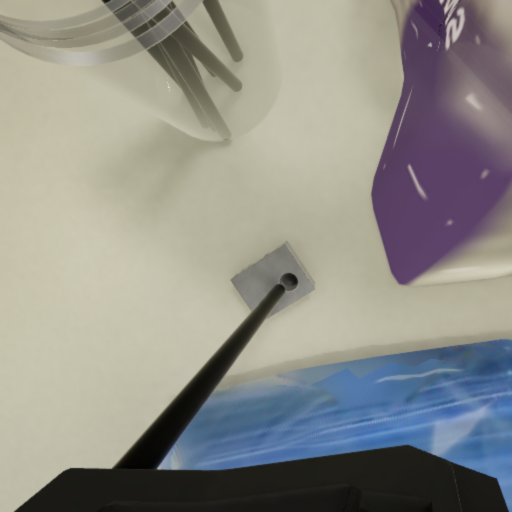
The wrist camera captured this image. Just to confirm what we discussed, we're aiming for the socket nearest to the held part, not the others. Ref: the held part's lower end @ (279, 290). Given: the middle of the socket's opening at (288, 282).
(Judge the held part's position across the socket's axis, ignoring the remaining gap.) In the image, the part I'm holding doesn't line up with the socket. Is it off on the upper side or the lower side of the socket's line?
lower
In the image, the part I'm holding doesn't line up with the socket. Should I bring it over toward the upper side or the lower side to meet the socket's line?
upper
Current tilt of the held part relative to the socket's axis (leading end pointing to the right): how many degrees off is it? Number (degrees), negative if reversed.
+7
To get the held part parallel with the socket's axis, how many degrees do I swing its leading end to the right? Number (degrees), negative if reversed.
-7
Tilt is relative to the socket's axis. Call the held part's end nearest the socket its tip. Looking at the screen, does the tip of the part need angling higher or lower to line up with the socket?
Lower
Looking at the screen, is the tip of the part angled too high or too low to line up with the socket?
Too high
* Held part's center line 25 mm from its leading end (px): (270, 300)
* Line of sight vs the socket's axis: 13°
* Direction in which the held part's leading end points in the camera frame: [0.27, -0.17, 0.95]
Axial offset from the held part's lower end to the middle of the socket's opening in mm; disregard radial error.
Unclear when looking along the axis: about 0 to 27 mm. A side view would settle it.
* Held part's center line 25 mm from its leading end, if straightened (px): (275, 299)
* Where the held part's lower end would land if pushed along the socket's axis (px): (280, 286)
